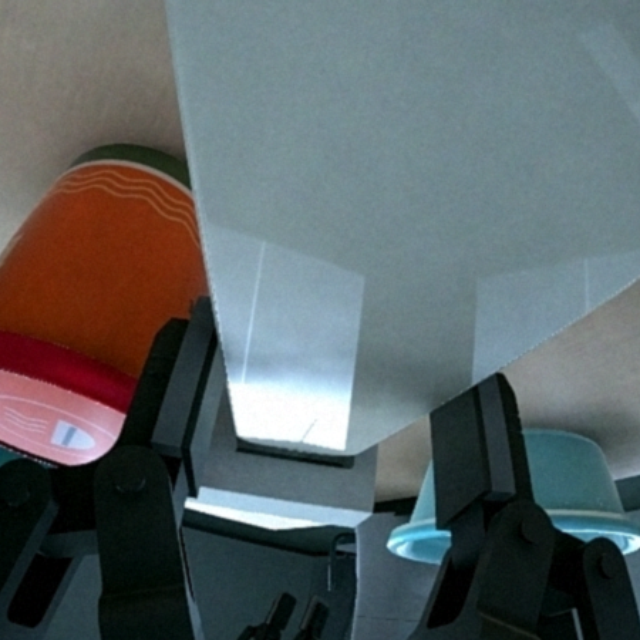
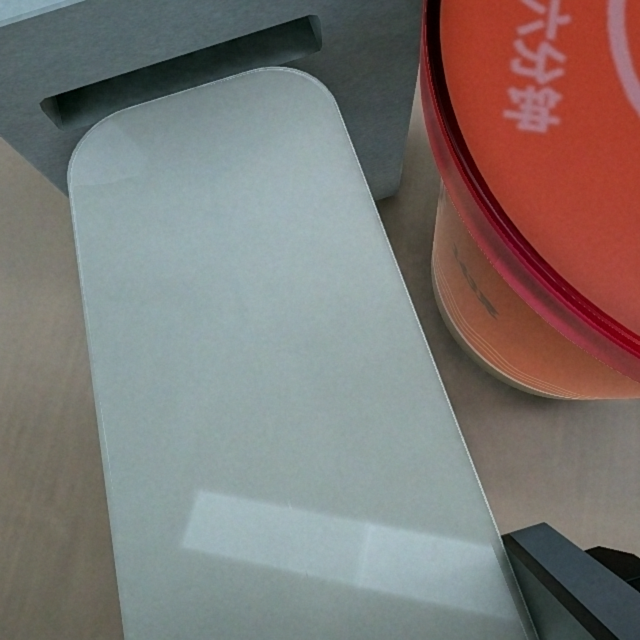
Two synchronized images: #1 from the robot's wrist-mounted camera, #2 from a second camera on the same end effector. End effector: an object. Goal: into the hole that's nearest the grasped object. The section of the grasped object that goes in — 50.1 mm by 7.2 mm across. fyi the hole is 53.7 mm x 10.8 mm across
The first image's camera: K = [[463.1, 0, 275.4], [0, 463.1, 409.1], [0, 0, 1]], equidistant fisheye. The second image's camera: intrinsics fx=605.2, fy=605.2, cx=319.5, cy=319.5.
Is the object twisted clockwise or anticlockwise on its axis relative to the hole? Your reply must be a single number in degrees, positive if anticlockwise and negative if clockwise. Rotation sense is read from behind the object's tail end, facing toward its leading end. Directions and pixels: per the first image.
1
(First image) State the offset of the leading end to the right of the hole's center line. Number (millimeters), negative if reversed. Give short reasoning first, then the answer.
Leading end at [295, 442], hole at [293, 448]
Gap along the axis ≈ 4.2 mm
Pushed straight in, it lands at [295, 445]
Its miss has a component of 0.1 px to the right
Scale that way ≈ 2.31 px/mm
Offset = 0.1 / 2.31 = 0.0 mm
Final answer: 0.0
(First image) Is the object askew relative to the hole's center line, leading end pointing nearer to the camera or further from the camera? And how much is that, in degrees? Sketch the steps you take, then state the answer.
If it were straight, the object would be seen about 20° from end-on
It's seen about 10° from end-on
Its tail end leans 20 - 10 = 10° nearer to the camera, so its leading end points further from the camera
Final answer: 10 deg further
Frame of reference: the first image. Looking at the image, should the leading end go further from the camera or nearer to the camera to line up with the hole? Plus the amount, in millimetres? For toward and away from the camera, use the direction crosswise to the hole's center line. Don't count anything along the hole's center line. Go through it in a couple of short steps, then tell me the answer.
The first image: leading end at [295, 442], hole at [293, 448]
The second image: leading end at [192, 99], hole at [185, 74]
Let g be the gap along the axis, d the offset away from the first image's camera, and s the offset to the right in the first image
s ≈ 0.1 mm
In the first image it looks 3.0 mm out along the axis: 0.33 g + 0.95 d = 3.0
In the second image it looks 4.4 mm out along the axis: 0.79 g + 0.61 d - 0.03 s = 4.4
Solving: g = 4.3 mm, d = 1.7 mm
Final answer: 1.7 mm nearer
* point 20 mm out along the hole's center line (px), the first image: [298, 432]
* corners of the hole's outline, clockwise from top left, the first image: [234, 427], [355, 446], [353, 470], [230, 450]
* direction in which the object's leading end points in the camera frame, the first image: [-0.05, 0.22, 0.97]
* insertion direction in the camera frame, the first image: [-0.05, 0.39, 0.92]
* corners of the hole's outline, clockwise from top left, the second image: [34, 101], [319, 11], [322, 50], [62, 133]
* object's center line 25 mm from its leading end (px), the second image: [218, 204]
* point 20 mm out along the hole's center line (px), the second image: [213, 166]
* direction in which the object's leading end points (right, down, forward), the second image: [-0.27, -0.88, 0.40]
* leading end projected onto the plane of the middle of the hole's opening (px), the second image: [186, 80]
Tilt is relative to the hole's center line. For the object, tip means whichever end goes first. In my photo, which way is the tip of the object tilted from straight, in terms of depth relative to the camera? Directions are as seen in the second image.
Away from the camera
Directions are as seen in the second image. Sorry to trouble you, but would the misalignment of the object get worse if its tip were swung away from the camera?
Yes
